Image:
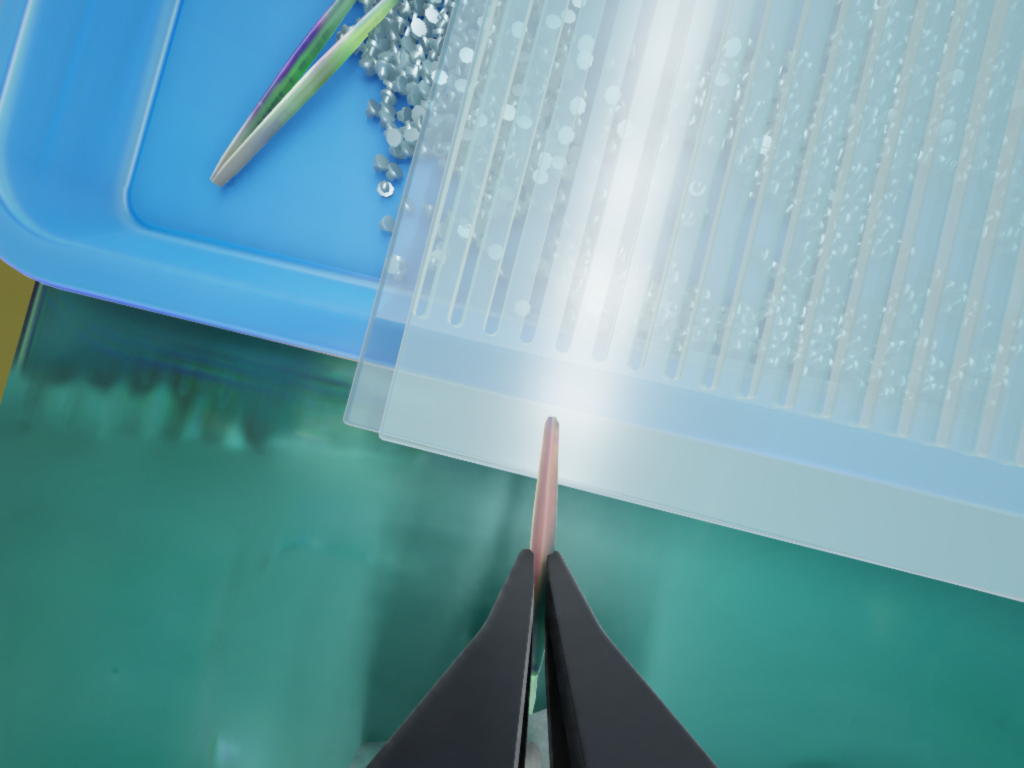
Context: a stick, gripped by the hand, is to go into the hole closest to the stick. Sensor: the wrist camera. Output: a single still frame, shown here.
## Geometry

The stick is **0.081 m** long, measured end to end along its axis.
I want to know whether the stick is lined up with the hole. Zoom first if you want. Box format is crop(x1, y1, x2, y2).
crop(430, 578, 620, 768)
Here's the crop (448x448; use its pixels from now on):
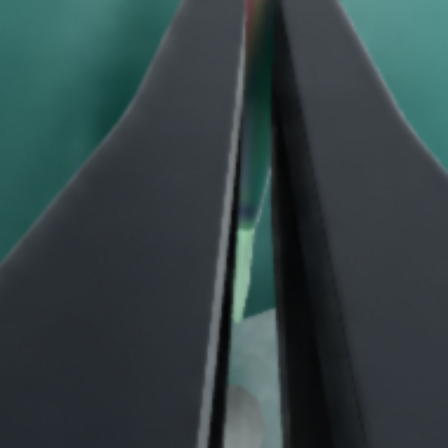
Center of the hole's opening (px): [230, 422]
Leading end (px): [236, 318]
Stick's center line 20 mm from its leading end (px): [248, 162]
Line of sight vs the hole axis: 31°
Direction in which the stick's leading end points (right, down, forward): [-0.06, 0.99, 0.16]
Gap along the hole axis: 11.6 mm
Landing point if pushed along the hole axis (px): [231, 390]
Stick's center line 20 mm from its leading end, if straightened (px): [247, 183]
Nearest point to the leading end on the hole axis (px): [236, 349]

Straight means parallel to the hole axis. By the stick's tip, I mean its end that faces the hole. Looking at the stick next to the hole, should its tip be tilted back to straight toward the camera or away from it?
Its tip should be tilted back away from the camera.

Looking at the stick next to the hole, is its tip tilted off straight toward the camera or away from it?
Its tip is tilted off toward the camera.

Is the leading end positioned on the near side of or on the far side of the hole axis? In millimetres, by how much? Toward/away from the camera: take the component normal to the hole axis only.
3.2 mm to the far side
